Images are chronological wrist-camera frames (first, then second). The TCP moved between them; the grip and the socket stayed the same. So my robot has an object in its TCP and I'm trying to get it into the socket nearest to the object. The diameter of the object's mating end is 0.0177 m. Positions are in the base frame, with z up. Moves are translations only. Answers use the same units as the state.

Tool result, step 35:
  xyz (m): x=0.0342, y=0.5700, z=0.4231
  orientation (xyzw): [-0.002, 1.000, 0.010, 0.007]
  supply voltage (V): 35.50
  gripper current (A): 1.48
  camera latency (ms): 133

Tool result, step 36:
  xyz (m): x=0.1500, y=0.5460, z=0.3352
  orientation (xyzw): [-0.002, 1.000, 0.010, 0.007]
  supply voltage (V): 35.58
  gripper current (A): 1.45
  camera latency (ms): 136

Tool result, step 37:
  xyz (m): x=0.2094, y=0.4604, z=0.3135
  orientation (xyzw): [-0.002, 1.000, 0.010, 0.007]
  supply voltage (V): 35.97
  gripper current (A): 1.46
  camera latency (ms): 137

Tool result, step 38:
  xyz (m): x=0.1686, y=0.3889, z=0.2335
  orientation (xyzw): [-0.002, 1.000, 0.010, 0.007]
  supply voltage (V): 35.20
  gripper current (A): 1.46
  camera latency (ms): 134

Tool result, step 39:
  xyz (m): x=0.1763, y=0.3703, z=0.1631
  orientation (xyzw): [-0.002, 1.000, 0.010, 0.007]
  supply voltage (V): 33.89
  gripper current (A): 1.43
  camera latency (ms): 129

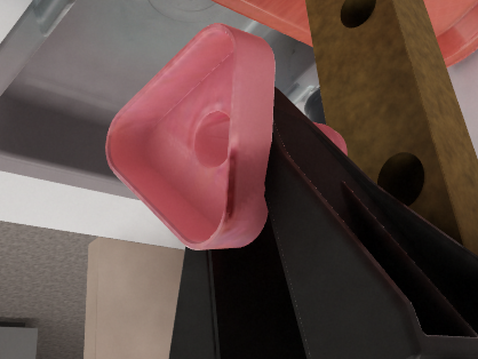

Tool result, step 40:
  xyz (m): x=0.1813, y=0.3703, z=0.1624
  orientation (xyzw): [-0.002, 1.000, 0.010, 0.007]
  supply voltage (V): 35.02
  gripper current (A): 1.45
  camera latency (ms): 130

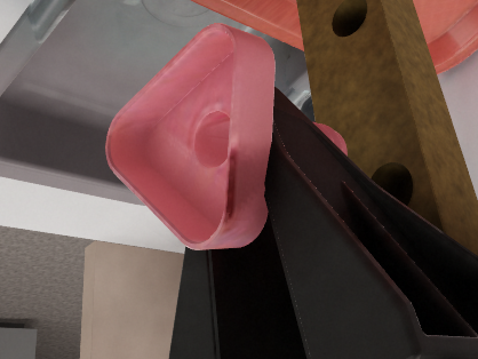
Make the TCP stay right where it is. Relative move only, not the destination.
x=0.0000, y=0.0000, z=0.0000
